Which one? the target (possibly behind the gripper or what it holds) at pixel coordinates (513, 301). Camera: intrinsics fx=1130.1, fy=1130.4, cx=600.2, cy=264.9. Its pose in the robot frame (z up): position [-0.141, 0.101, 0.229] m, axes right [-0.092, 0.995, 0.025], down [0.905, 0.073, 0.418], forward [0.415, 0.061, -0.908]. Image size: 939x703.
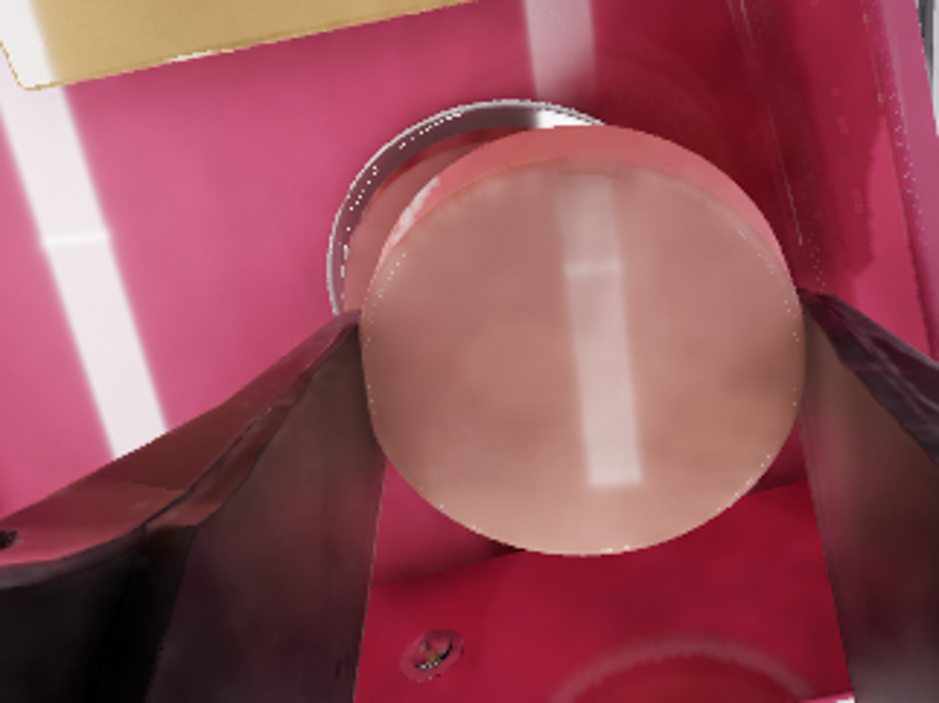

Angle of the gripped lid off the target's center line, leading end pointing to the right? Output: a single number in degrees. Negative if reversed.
+1
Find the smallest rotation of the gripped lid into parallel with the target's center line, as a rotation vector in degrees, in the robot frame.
[-1, 1, 0]
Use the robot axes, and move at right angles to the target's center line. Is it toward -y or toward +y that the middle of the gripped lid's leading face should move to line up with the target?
-y
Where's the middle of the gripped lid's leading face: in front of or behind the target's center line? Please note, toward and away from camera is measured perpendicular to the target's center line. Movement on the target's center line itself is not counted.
in front
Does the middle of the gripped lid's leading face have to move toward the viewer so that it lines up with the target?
no
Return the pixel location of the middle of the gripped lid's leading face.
(582, 326)
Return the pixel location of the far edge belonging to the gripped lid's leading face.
(572, 500)
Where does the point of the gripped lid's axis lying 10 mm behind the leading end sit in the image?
(582, 362)
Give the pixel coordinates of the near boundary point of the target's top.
(517, 137)
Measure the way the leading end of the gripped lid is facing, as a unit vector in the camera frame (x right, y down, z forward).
[-0.02, -0.40, 0.91]
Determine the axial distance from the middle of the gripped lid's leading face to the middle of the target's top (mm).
11.5 mm
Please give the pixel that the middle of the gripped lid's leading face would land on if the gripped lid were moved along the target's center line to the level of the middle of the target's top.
(581, 288)
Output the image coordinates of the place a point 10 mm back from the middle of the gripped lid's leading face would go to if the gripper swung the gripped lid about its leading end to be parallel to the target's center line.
(583, 363)
